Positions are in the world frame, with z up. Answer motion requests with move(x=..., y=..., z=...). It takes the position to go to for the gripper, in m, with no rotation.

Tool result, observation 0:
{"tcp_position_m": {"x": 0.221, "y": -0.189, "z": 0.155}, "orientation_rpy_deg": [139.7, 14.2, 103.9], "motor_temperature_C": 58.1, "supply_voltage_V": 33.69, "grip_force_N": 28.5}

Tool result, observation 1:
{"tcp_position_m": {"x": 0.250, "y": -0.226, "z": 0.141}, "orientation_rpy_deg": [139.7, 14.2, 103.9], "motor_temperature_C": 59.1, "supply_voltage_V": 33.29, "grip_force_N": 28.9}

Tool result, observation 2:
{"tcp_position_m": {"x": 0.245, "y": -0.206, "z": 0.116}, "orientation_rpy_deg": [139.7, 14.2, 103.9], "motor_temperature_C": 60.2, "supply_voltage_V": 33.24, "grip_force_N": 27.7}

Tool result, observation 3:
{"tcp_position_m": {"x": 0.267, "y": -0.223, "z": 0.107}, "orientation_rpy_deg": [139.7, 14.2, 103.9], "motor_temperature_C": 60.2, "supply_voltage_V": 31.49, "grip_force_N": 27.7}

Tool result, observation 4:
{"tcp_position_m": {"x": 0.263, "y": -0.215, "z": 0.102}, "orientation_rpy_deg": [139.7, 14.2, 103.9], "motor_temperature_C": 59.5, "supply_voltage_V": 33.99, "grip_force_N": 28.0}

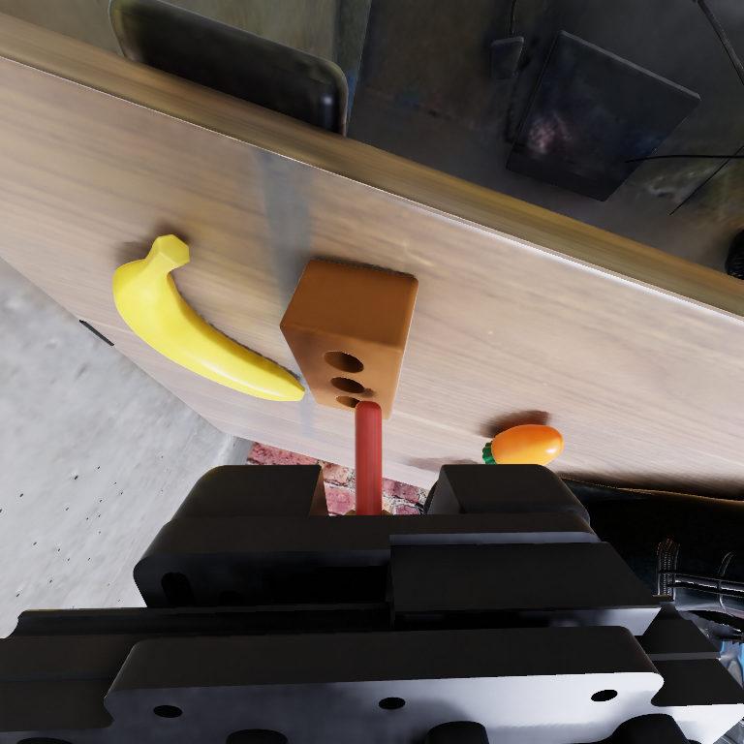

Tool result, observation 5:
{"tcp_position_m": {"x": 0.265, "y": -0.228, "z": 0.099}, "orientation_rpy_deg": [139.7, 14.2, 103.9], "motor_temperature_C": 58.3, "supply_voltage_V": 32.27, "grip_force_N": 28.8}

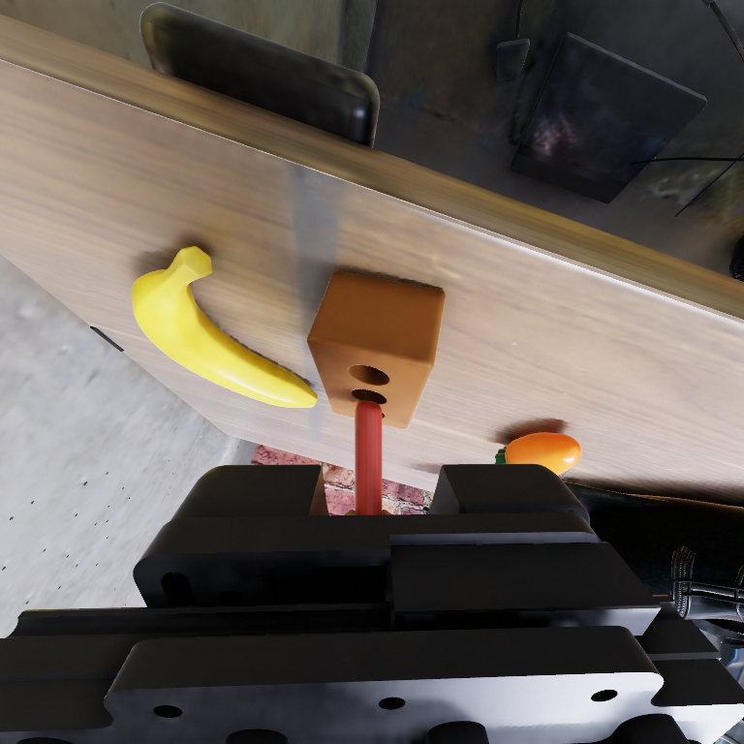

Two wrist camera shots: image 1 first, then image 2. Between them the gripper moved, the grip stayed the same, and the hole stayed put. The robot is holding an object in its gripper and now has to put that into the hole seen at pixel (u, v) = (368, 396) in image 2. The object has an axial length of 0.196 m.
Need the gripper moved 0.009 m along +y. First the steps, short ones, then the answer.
Now at {"x": 0.265, "y": -0.228, "z": 0.099}
Move by {"x": 0.000, "y": 0.009, "z": 0.000}
x: 0.265 + 0.000 = 0.265
y: -0.228 + 0.009 = -0.219
z: 0.099 + 0.000 = 0.099
Final answer: move(x=0.265, y=-0.219, z=0.099)
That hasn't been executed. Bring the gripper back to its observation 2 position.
move(x=0.245, y=-0.206, z=0.116)
